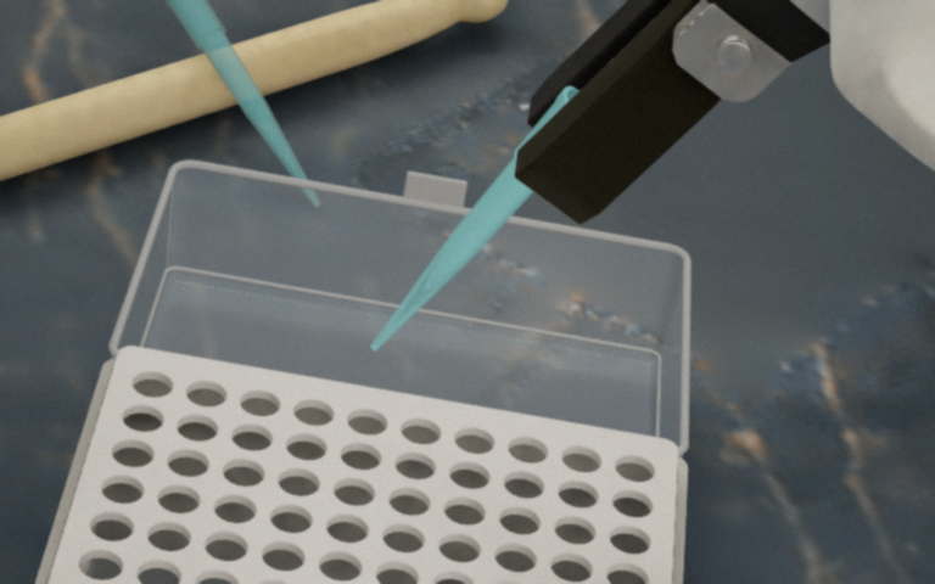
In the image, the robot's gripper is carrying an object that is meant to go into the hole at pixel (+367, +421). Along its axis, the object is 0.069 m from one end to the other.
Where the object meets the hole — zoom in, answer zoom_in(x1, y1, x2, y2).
zoom_in(210, 220, 510, 520)
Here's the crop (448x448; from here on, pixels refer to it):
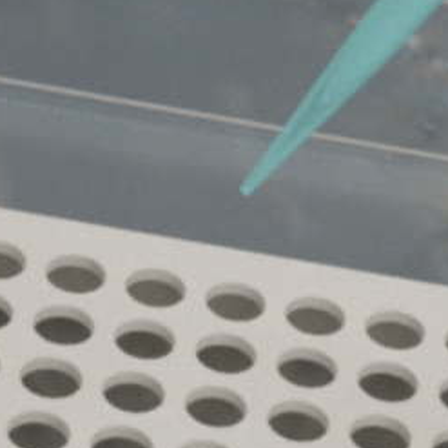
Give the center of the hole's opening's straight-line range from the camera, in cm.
57.2 cm
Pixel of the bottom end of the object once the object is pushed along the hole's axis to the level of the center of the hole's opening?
(231, 271)
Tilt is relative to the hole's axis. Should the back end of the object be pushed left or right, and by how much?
Left, 26°
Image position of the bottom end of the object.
(245, 190)
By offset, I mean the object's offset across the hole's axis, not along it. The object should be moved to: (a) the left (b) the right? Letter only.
b
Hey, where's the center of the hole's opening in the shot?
(235, 301)
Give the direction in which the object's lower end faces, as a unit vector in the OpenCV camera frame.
[-0.56, 0.64, 0.52]
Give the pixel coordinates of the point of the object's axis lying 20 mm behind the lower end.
(331, 90)
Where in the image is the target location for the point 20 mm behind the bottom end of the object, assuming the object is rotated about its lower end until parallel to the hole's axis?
(266, 66)
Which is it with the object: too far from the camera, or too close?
Too far from the camera, 6.0 mm.
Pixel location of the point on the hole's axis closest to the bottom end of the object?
(249, 220)
